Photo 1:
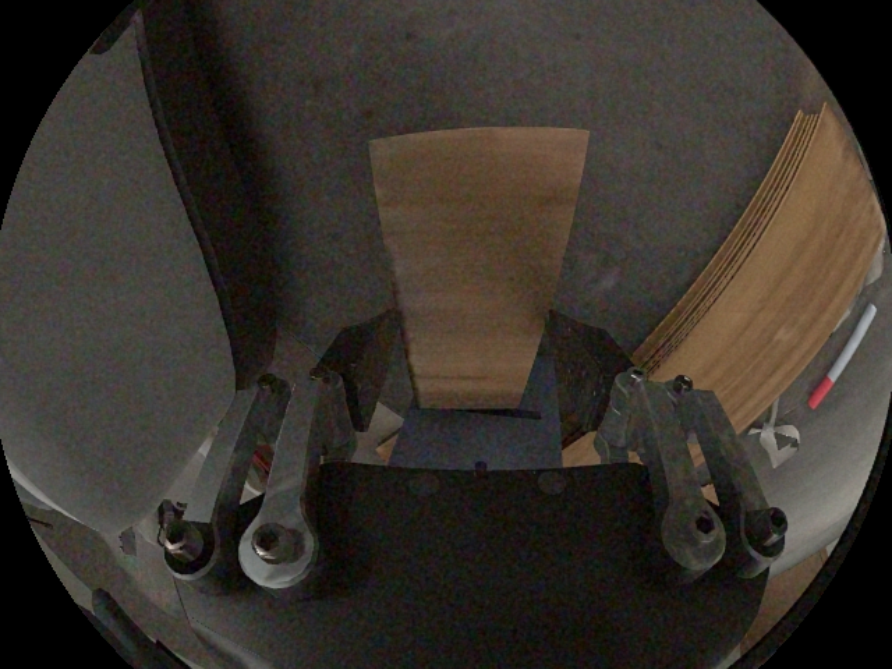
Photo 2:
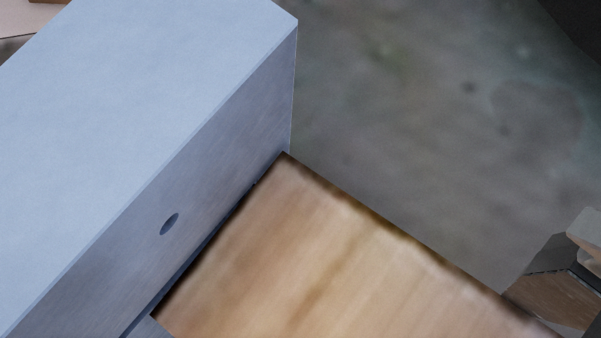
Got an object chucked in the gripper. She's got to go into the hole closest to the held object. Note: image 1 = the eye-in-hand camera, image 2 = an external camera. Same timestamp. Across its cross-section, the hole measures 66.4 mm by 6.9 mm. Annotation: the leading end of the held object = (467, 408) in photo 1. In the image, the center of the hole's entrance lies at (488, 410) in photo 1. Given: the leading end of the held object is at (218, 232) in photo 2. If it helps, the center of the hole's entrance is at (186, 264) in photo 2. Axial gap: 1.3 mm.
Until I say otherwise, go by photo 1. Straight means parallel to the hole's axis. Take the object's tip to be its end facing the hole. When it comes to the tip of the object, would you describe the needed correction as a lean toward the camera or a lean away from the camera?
Toward
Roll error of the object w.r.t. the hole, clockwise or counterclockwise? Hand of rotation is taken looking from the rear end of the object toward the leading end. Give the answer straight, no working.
Counterclockwise
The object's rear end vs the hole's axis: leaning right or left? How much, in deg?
1° right
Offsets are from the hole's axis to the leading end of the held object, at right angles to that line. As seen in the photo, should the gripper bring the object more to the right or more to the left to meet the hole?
It should bring it more to the right.
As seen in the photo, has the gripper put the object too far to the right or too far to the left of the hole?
It has put it too far to the left.
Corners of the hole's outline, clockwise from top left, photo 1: (437, 399), (541, 412), (541, 420), (435, 407)
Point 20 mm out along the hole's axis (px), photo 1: (491, 387)
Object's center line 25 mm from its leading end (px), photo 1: (468, 387)
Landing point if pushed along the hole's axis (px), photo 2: (215, 229)
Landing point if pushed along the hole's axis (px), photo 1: (467, 409)
